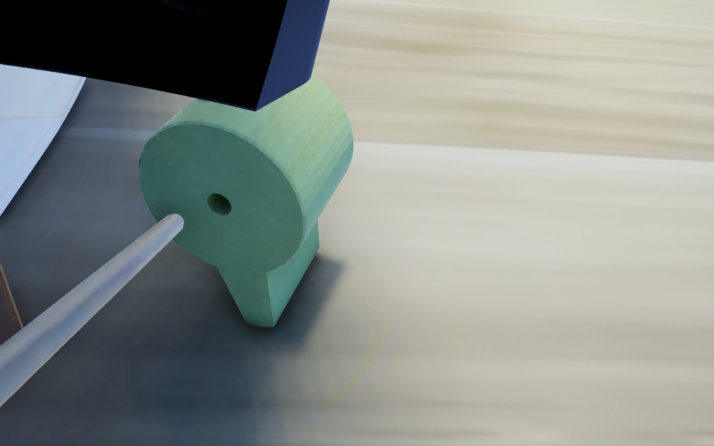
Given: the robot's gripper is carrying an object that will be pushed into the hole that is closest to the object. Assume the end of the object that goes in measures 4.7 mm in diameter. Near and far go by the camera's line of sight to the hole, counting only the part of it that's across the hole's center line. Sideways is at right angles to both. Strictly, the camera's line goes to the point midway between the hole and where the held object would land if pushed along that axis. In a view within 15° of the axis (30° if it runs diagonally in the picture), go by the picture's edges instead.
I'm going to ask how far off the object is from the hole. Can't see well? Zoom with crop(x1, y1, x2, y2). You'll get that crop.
crop(50, 40, 330, 320)
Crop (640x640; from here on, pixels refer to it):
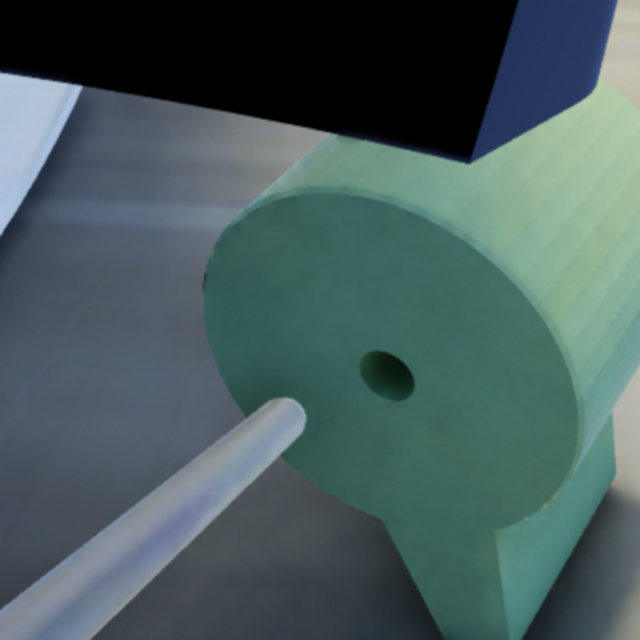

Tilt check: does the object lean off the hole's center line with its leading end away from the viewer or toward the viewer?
away

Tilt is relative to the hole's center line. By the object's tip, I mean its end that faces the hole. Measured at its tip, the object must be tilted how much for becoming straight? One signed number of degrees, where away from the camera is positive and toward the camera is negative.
-9.2°

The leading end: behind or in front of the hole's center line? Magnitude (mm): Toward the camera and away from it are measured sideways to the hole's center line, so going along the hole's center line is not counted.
8 mm in front

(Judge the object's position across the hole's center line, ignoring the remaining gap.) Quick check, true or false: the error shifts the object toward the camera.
True

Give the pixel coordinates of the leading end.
(292, 410)

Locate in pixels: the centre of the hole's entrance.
(386, 376)

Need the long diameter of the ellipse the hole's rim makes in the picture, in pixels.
62

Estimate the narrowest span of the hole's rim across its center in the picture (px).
42

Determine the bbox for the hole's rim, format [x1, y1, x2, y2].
[359, 350, 414, 401]

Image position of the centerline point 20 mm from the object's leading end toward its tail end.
(162, 524)

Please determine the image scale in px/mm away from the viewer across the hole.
6.7

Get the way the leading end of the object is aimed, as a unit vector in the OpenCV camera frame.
[0.27, -0.45, 0.85]

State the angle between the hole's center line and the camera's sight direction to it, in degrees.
46.9

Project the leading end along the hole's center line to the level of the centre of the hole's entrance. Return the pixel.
(387, 303)
